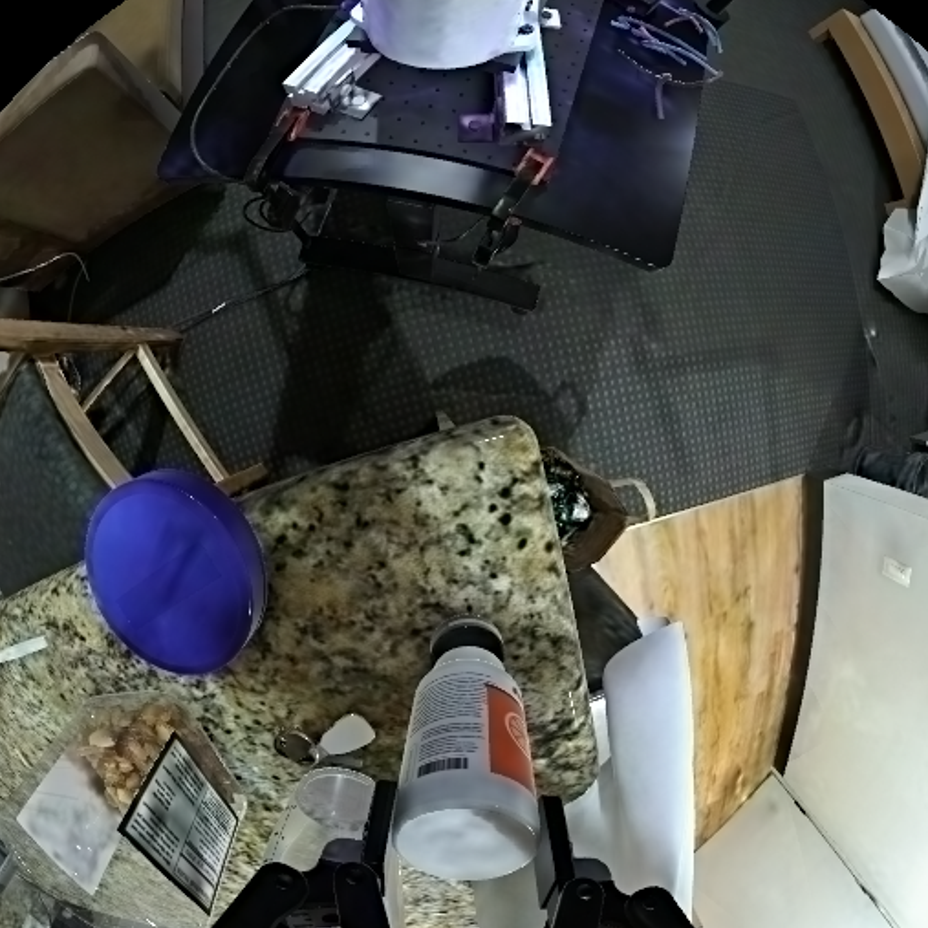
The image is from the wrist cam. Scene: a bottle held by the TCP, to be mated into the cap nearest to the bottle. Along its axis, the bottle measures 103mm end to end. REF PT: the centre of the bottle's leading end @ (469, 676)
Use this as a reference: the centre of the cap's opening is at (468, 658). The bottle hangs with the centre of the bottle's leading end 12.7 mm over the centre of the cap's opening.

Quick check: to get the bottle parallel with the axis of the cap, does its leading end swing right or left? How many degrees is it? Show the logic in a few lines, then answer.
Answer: Leading end at (469, 676)
50 mm back along its center line: (467, 743)
If it were straight, that would be at (479, 744)
The difference has a component of 11.9 px left
At about 2.4 px/mm, that's 11.9 / 2.4 = 5.0 mm
Its back end leans asin(5.0 / 50) = 6° that way, so its leading end points right
So: Left, 6°

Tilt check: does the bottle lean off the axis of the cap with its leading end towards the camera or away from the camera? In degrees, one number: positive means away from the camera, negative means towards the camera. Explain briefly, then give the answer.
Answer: If it were straight, the bottle would be seen about 36° from end-on
It's seen about 35° from end-on
Its back end leans 36 - 35 = 1° towards the camera, so its leading end points away from the camera
So: 1

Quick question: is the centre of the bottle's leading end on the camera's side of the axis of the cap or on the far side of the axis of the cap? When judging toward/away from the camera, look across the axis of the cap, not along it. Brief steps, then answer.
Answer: Leading end at (469, 676), cap at (468, 658)
Gap along the axis ≈ 12.7 mm
Pushed straight in, it lands at (467, 663)
Its miss has a component of 4.8 px away from the camera
Scale that way ≈ 1.55 px/mm
Offset = 4.8 / 1.55 = 3.1 mm
So: Far side

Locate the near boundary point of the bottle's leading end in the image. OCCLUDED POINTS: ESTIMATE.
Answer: (464, 646)

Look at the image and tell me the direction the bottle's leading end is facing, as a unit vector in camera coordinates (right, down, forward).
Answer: [-0.03, -0.30, 0.95]

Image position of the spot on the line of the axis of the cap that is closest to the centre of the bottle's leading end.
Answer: (470, 671)
